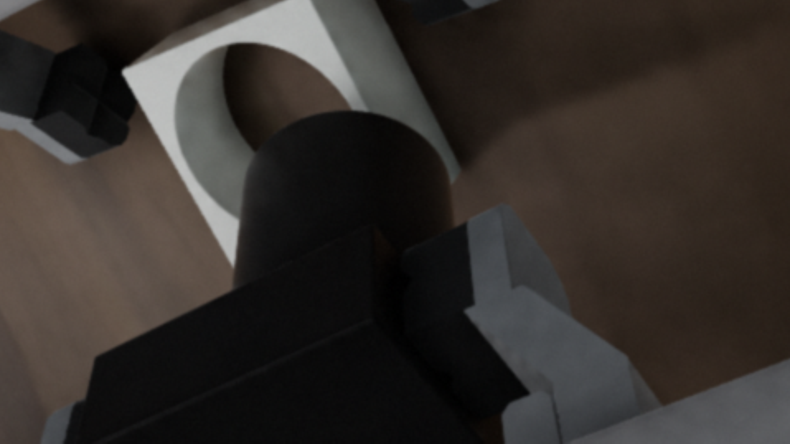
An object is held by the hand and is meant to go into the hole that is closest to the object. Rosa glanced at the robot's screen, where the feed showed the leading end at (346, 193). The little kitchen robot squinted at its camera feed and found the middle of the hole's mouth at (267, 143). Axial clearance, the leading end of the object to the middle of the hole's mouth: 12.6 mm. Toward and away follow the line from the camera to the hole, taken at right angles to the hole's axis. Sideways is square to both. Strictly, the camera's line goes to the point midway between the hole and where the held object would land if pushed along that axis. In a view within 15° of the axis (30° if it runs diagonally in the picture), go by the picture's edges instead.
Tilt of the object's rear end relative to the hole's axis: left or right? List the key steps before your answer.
Leading end at (346, 193)
50 mm back along its center line: (345, 415)
If it were straight, that would be at (202, 363)
The difference has a component of 139.7 px right
At about 7.09 px/mm, that's 139.7 / 7.09 = 19.7 mm
Its rear end leans asin(19.7 / 50) = 23° that way, so its leading end points left
So: right

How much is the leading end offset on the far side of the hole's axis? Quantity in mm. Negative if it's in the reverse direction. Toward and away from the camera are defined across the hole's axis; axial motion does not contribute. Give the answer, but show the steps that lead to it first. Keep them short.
Leading end at (346, 193), hole at (267, 143)
Gap along the axis ≈ 12.6 mm
Pushed straight in, it lands at (375, 160)
Its miss has a component of 61.2 px towards the camera
Scale that way ≈ 4.22 px/mm
Offset = 61.2 / 4.22 = 14.5 mm
So: -14.5
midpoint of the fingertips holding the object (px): (293, 336)
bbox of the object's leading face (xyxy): [243, 108, 450, 270]
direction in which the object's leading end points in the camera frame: [0.04, -0.59, 0.80]
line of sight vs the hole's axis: 40°
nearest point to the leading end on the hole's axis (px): (235, 174)
